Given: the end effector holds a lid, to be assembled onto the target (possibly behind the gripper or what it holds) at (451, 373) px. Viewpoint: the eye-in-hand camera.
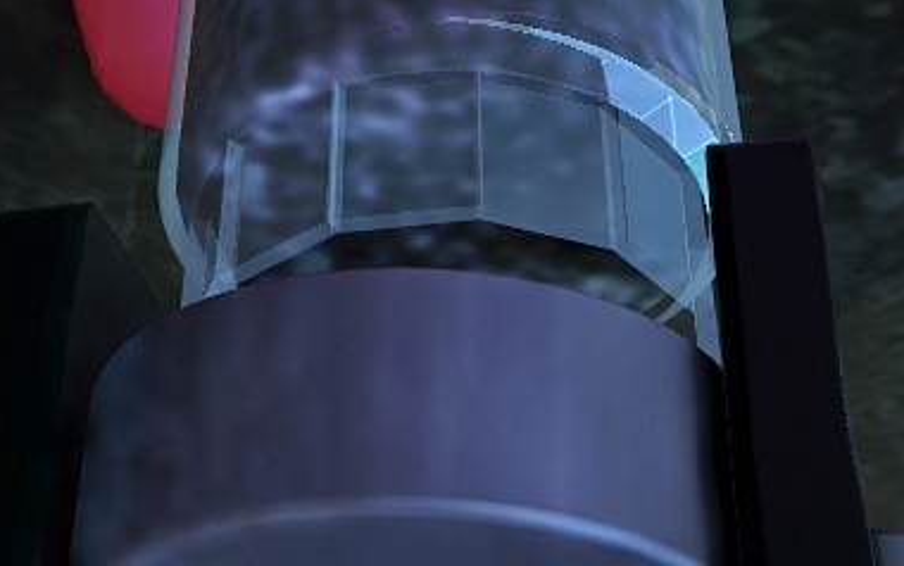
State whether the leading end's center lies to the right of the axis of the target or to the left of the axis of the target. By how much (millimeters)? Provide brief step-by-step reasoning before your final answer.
Leading end at [416, 433], target at [451, 373]
Gap along the axis ≈ 4.8 mm
Pushed straight on, it lands at [417, 370]
Its miss has a component of 34.1 px left
Scale that way ≈ 14.84 px/mm
Offset = 34.1 / 14.84 = 2.3 mm
=> Left, 2.3 mm
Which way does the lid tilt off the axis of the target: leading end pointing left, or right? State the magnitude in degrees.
Right, 1°
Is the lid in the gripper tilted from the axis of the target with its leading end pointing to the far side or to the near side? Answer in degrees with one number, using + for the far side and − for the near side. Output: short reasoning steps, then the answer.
If it were straight, the lid would be seen about 59° from end-on
It's seen about 64° from end-on
Its back end leans 64 - 59 = 5° to the far side, so its leading end points to the near side
=> -5
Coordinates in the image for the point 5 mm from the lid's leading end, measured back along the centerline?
[415, 504]
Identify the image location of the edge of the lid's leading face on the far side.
[419, 563]
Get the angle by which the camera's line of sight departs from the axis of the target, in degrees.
57°
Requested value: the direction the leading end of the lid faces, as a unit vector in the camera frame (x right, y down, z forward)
[0.04, -0.78, 0.62]
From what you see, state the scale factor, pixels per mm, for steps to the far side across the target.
8.2
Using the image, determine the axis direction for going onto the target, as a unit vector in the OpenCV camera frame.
[0.03, -0.72, 0.69]
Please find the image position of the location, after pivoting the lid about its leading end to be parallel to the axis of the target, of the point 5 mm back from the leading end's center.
[416, 501]
